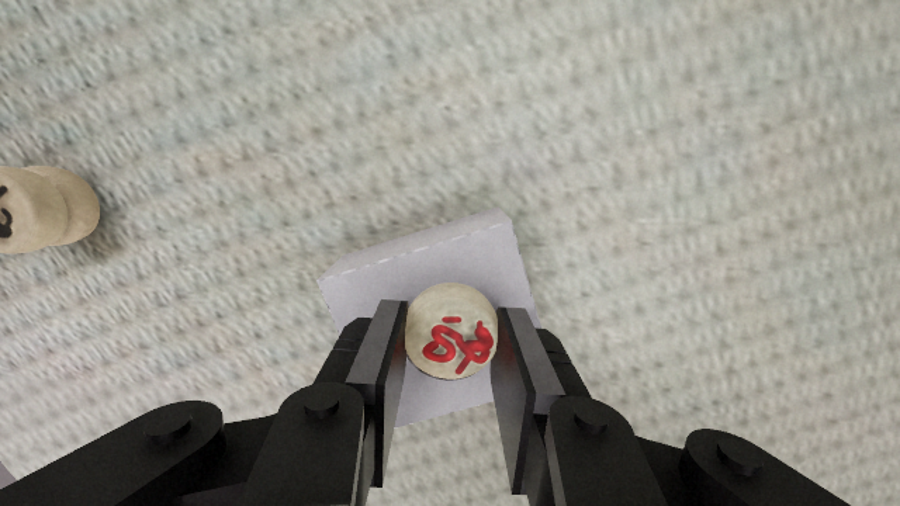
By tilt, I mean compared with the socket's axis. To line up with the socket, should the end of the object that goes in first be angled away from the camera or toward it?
away
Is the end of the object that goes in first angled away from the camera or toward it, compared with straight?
toward
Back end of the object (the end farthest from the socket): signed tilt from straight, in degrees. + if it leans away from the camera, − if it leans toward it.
6.4°
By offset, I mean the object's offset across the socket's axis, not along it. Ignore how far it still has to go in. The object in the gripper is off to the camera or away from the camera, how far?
To the camera, 6.0 mm.
